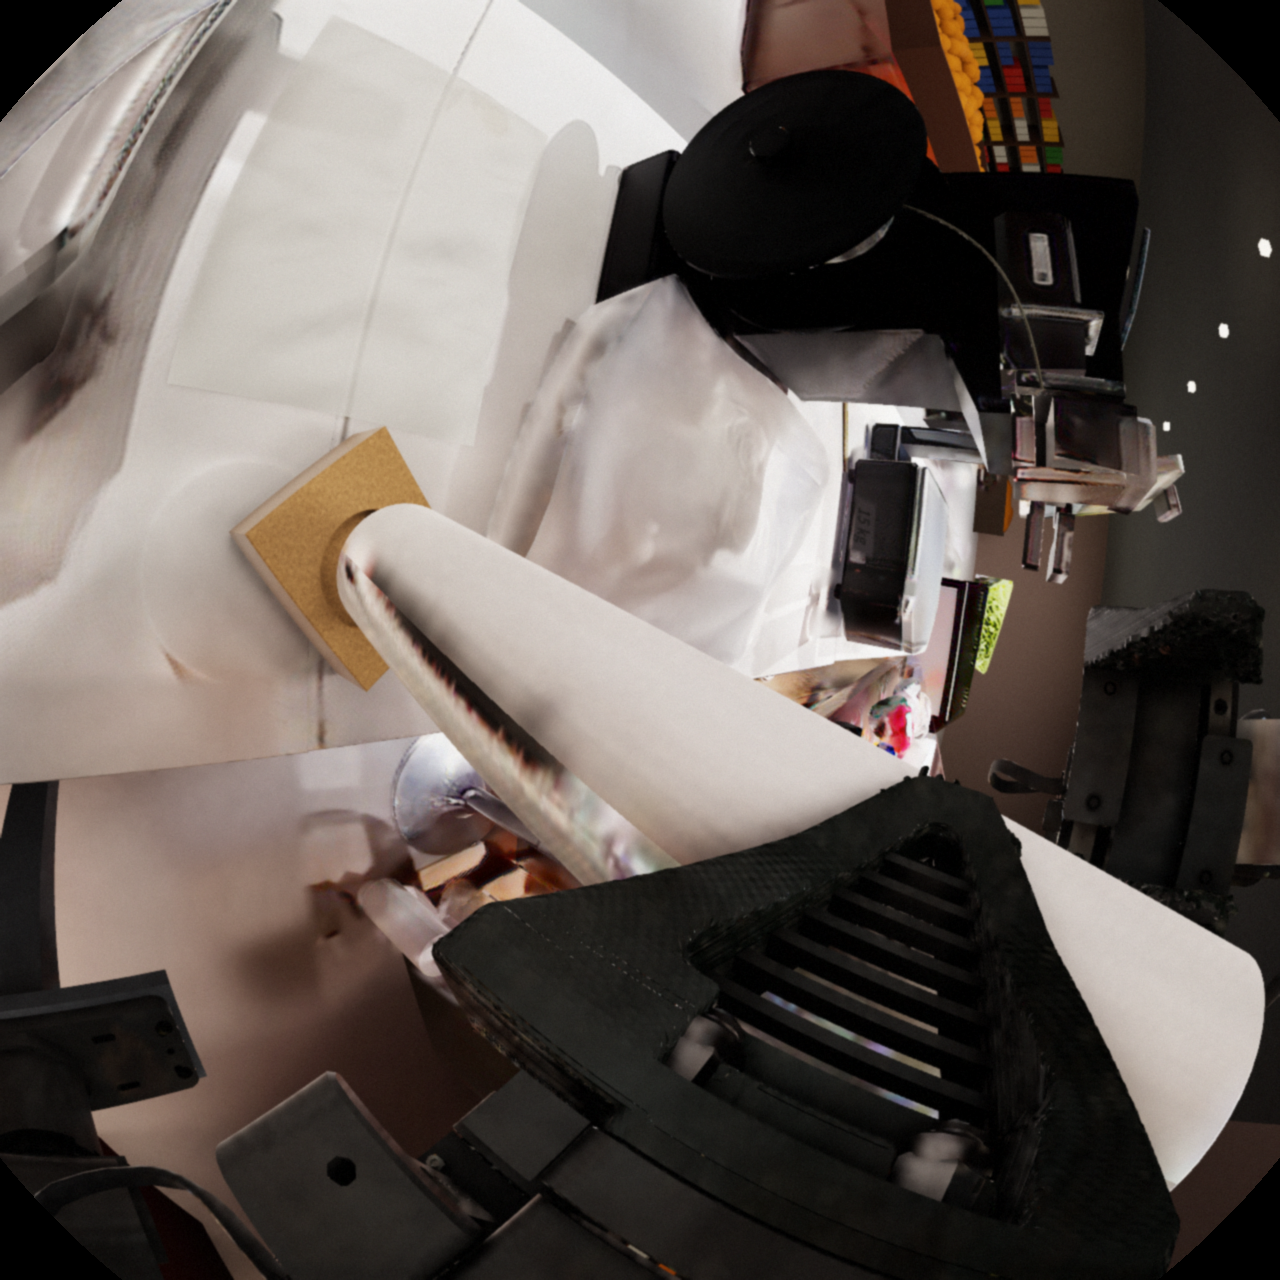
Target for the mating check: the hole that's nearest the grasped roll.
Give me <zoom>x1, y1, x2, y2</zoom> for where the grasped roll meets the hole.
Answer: <zoom>220, 270, 950, 1000</zoom>
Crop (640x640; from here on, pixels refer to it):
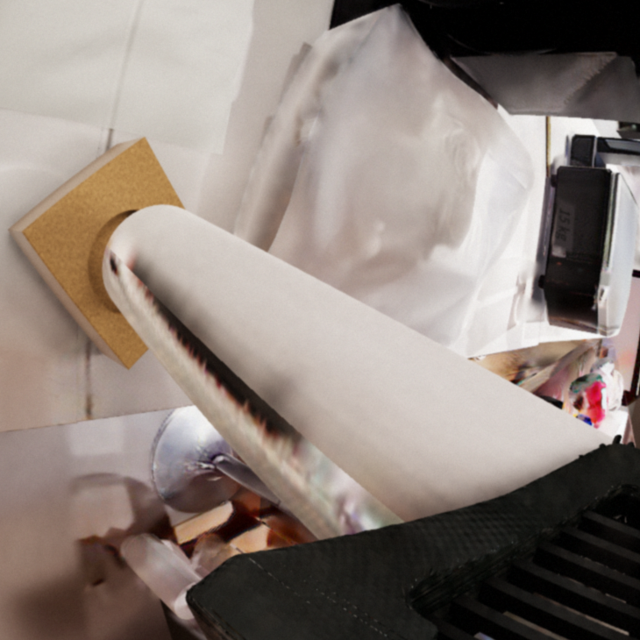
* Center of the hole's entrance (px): [137, 264]
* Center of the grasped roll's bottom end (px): [157, 262]
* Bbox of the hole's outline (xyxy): [87, 209, 182, 317]
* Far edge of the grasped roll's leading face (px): [206, 273]
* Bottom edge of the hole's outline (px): [126, 317]
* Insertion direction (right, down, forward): [-0.79, -0.19, 0.59]
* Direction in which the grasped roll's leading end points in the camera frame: [-0.67, -0.38, 0.64]
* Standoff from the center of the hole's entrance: 37.6 mm
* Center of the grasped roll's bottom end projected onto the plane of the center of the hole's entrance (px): [128, 256]
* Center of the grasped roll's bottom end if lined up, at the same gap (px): [167, 270]
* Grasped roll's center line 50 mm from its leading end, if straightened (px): [209, 272]
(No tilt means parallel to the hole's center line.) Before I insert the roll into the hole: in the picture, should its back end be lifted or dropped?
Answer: Lifted
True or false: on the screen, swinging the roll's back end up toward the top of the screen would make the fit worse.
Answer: False
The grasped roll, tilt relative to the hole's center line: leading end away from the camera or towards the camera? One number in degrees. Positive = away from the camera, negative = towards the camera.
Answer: 5
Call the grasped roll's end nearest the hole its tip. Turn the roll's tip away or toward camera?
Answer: toward
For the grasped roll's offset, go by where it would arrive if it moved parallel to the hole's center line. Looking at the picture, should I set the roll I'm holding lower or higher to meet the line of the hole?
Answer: lower
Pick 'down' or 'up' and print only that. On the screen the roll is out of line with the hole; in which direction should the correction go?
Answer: down
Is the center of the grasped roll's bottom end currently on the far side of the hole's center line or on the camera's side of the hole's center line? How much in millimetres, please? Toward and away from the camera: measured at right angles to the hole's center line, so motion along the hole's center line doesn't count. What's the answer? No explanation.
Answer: Camera's side, 6.9 mm
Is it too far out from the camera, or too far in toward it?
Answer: Too far in toward the camera, 6.9 mm.
